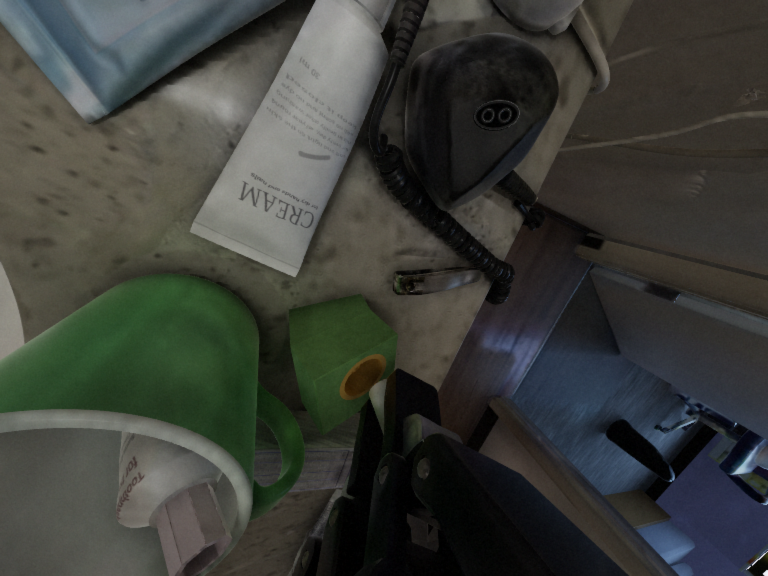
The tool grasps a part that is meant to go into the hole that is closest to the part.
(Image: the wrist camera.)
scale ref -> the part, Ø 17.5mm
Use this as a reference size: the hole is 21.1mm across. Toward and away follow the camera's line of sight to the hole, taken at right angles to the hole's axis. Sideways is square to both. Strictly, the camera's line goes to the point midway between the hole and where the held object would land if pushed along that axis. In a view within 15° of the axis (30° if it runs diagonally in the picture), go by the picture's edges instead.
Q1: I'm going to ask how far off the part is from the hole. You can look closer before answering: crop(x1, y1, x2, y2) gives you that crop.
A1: crop(320, 330, 420, 430)
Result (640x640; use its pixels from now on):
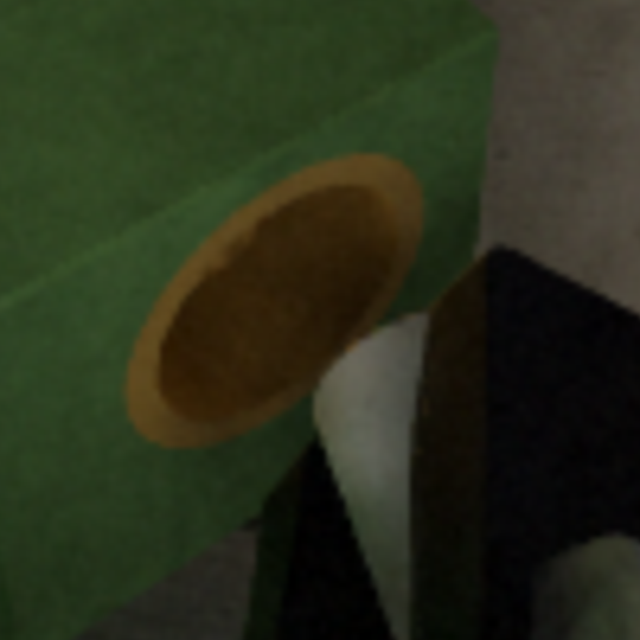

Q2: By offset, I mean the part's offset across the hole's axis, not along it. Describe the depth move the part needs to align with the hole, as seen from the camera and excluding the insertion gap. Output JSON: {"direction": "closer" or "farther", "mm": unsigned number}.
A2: {"direction": "closer", "mm": 3.6}

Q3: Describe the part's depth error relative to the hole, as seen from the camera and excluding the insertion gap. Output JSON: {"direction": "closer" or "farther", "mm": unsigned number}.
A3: {"direction": "farther", "mm": 3.6}

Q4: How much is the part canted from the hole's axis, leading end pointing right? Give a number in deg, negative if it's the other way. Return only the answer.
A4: +22

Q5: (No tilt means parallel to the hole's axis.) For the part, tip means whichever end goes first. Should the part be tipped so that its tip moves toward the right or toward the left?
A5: Its tip should move toward the left.
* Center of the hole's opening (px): (282, 303)
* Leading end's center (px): (429, 369)
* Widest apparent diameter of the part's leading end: 249 px
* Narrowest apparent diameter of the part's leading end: 120 px
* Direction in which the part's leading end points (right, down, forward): [-0.29, -0.64, 0.71]
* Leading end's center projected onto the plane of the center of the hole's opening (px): (346, 276)
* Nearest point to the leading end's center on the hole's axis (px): (365, 400)
